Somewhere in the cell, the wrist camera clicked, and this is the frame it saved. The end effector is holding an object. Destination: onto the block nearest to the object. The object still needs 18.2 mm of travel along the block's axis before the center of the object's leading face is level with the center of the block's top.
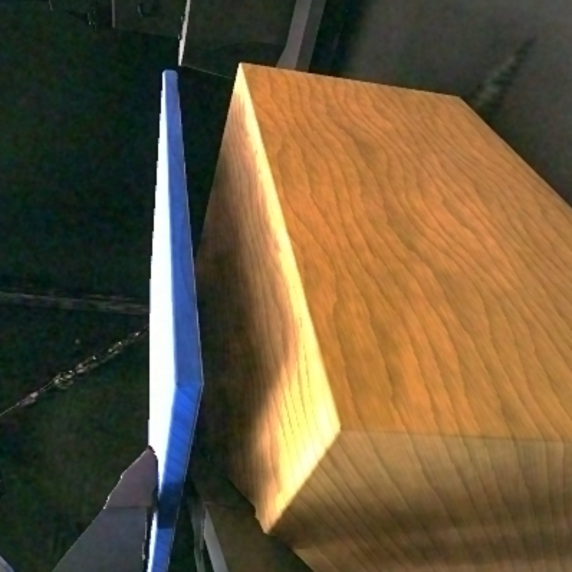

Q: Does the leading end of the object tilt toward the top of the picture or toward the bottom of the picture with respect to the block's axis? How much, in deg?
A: 3 degrees up
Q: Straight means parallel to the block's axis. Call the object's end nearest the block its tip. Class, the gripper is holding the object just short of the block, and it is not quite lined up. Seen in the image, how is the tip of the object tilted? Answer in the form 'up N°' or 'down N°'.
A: up 3°
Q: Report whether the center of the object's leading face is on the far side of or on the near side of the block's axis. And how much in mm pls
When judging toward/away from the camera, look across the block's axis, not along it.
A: Can't tell exactly from this view: probably between 15 mm to the far side and 27 mm to the far side. A closer look or another angle would help.
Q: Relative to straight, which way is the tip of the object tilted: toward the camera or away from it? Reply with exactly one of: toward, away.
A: toward
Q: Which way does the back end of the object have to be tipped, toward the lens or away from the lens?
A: Toward the lens
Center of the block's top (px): (223, 315)
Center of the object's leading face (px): (171, 305)
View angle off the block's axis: 79 degrees
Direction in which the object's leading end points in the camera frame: [0.99, 0.04, 0.12]
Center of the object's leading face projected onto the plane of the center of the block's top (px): (215, 309)
